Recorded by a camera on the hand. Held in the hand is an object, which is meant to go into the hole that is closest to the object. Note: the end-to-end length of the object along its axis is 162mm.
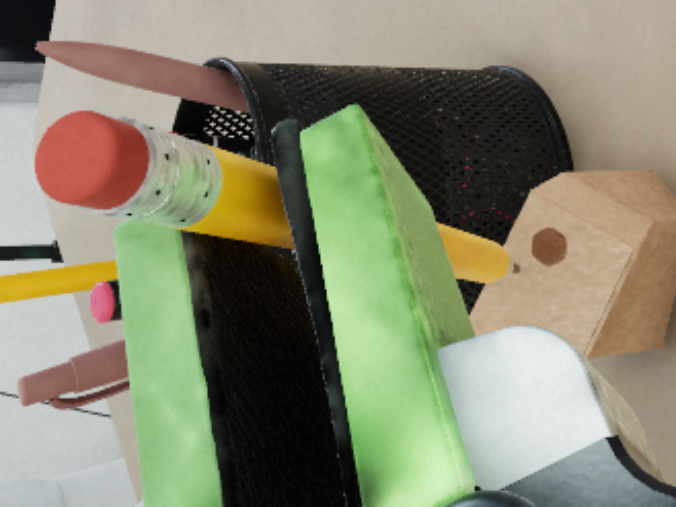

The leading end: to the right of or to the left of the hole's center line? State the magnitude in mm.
3.3 mm left

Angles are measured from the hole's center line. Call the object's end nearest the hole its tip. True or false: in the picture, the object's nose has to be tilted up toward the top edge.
True

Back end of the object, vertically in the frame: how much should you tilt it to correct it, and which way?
12°, down

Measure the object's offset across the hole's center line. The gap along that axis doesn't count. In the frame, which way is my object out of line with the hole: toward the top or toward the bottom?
bottom

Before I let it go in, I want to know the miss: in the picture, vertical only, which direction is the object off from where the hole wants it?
Down

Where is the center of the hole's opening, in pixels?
(549, 246)

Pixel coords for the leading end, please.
(516, 269)

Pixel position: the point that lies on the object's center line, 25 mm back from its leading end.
(490, 262)

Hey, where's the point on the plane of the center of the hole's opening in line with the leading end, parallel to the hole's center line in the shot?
(534, 254)

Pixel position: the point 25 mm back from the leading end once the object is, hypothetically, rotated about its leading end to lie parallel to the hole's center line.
(488, 293)
